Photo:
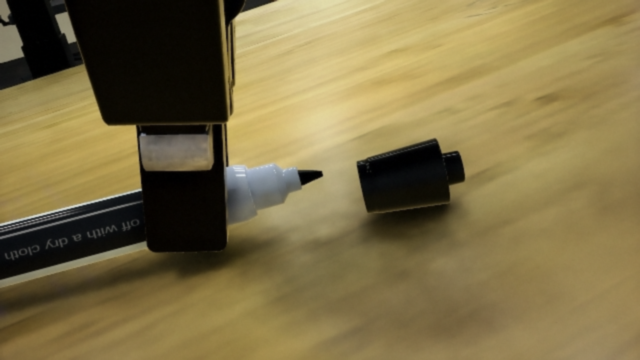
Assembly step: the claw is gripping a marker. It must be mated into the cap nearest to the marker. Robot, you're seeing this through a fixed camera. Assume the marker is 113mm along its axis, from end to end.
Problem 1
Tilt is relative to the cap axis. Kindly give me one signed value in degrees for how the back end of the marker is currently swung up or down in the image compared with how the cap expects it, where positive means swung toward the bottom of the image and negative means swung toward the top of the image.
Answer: +2°

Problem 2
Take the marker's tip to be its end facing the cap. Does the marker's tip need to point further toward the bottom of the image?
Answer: Yes

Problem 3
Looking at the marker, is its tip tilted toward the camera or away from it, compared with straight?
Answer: away

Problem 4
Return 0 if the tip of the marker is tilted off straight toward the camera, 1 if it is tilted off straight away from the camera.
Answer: 1

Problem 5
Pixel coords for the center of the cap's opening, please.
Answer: [361, 187]

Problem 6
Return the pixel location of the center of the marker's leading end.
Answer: [322, 172]

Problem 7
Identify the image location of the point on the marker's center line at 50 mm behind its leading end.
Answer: [152, 216]

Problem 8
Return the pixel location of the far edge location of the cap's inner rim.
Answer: [362, 187]

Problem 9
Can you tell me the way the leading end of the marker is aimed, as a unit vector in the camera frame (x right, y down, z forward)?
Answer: [0.97, -0.25, -0.01]

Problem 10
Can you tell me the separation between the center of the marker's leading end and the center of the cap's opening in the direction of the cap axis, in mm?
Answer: 10 mm

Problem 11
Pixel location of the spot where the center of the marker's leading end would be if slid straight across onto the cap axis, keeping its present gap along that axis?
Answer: [326, 195]

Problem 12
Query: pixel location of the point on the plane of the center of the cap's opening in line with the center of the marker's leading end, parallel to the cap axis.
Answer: [357, 165]

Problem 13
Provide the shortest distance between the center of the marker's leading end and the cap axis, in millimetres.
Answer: 7 mm
